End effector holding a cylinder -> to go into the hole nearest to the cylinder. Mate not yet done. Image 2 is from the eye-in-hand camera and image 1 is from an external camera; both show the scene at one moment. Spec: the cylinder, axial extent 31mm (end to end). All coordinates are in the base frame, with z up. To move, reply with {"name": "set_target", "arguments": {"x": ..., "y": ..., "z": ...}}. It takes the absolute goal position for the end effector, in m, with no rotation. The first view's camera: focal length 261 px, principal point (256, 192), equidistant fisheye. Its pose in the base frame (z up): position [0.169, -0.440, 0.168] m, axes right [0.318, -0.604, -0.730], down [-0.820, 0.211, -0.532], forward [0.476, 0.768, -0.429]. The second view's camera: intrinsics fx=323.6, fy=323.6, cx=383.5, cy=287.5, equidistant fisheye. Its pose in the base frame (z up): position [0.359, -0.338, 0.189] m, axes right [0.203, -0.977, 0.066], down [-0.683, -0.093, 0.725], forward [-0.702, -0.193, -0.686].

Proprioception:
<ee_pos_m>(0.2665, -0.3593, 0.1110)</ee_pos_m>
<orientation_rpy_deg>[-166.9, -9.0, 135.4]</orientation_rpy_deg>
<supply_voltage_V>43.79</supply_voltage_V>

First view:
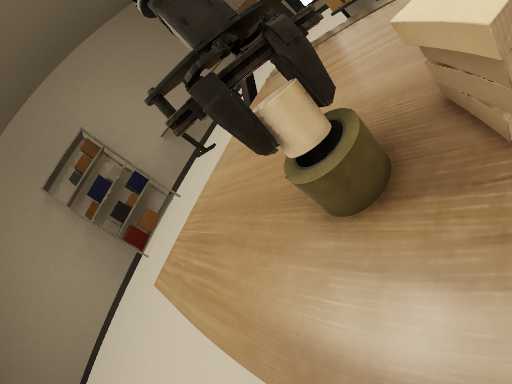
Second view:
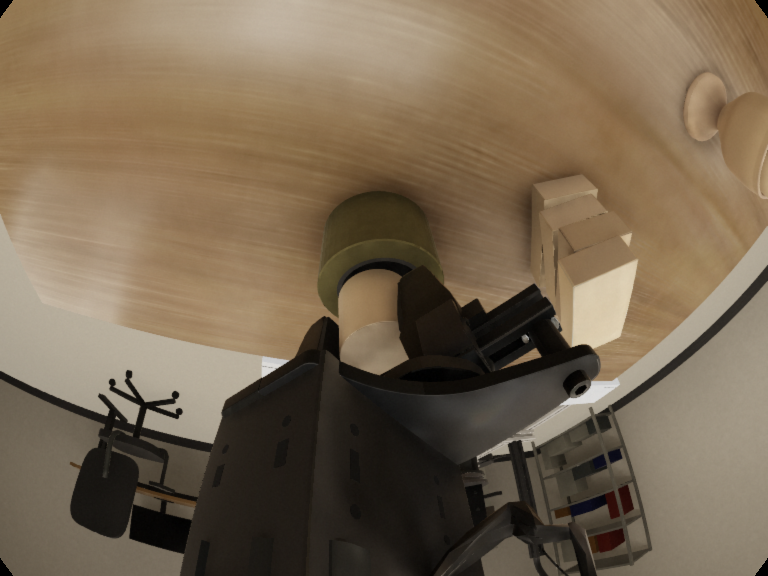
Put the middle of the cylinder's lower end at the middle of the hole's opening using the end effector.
{"name": "set_target", "arguments": {"x": 0.2672, "y": -0.3622, "z": 0.1068}}
